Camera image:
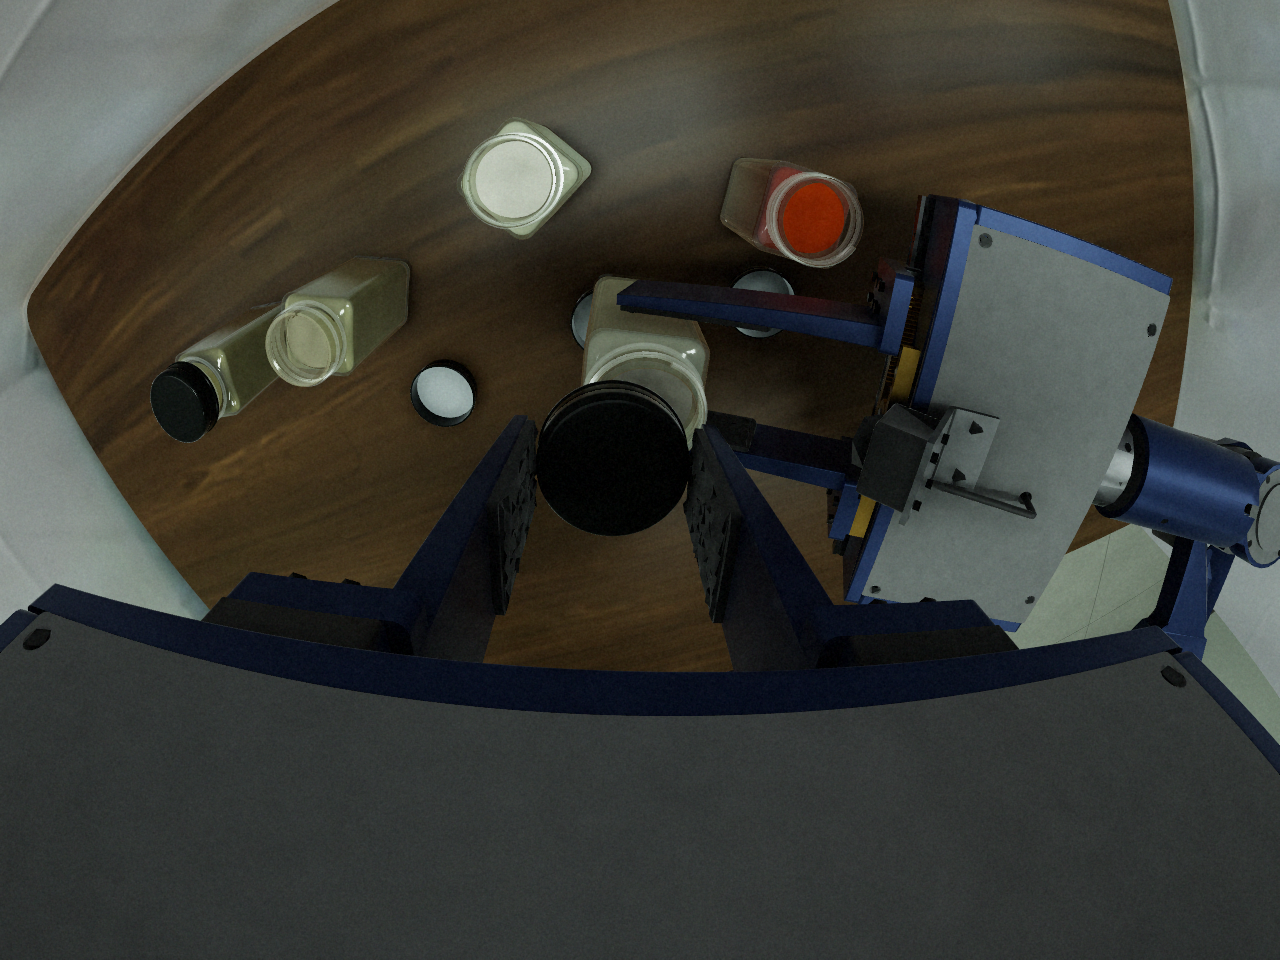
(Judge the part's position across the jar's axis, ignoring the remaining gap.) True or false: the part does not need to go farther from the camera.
True
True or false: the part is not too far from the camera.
False
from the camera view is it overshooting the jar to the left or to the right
to the left
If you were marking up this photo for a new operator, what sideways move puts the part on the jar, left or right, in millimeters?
Right, 9.7 mm
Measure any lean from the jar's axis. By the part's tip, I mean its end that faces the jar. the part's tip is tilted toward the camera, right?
no
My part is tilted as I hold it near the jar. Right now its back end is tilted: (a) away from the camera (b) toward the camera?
b
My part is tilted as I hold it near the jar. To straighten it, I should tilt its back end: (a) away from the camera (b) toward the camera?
a
